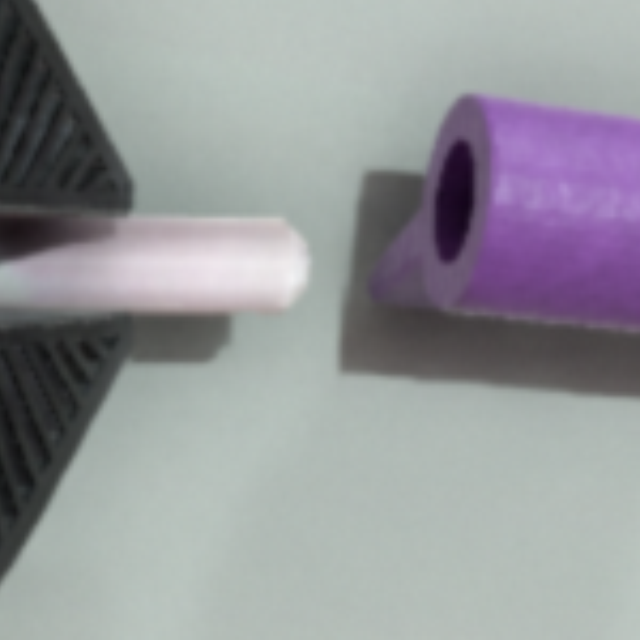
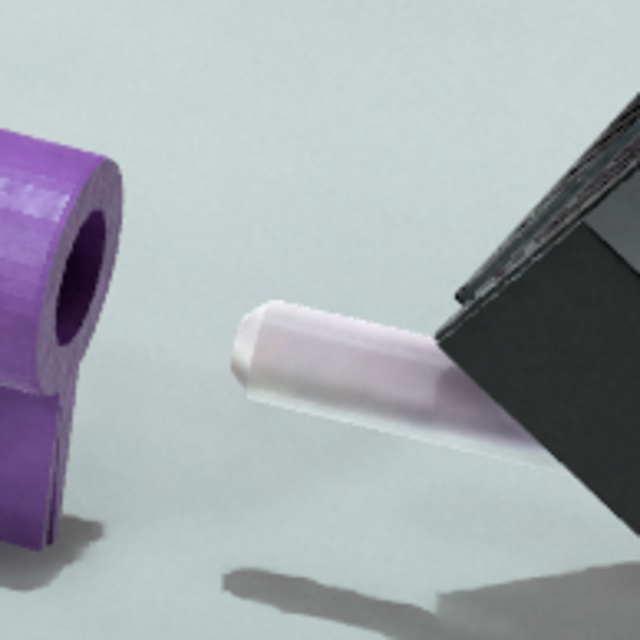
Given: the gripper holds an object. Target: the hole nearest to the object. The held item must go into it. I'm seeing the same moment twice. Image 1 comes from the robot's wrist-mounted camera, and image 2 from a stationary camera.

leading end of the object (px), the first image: (302, 266)
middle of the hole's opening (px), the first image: (454, 201)
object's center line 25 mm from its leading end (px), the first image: (30, 263)
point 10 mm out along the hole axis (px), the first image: (353, 188)
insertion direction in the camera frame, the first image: [0.90, 0.11, 0.42]
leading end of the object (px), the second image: (238, 343)
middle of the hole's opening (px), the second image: (80, 277)
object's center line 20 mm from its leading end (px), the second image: (463, 397)
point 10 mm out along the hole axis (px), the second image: (190, 307)
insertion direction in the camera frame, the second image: [-0.94, -0.24, 0.25]
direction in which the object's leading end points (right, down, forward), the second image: [-0.96, -0.22, 0.16]
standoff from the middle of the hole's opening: 12.9 mm
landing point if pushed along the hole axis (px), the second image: (99, 305)
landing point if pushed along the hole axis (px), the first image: (431, 280)
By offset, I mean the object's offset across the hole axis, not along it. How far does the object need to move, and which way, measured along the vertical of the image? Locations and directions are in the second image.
1.9 mm toward the top
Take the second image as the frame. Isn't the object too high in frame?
No
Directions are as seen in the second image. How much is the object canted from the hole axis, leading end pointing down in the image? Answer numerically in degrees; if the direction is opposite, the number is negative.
2
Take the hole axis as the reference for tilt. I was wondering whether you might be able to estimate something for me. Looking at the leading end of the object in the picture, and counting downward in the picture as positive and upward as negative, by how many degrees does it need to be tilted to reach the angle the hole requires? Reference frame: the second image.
-2°
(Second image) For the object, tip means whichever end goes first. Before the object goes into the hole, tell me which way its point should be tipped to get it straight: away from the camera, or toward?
Away
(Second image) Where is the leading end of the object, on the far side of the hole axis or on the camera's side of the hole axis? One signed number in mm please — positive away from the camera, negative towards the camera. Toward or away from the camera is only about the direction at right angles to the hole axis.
8.7
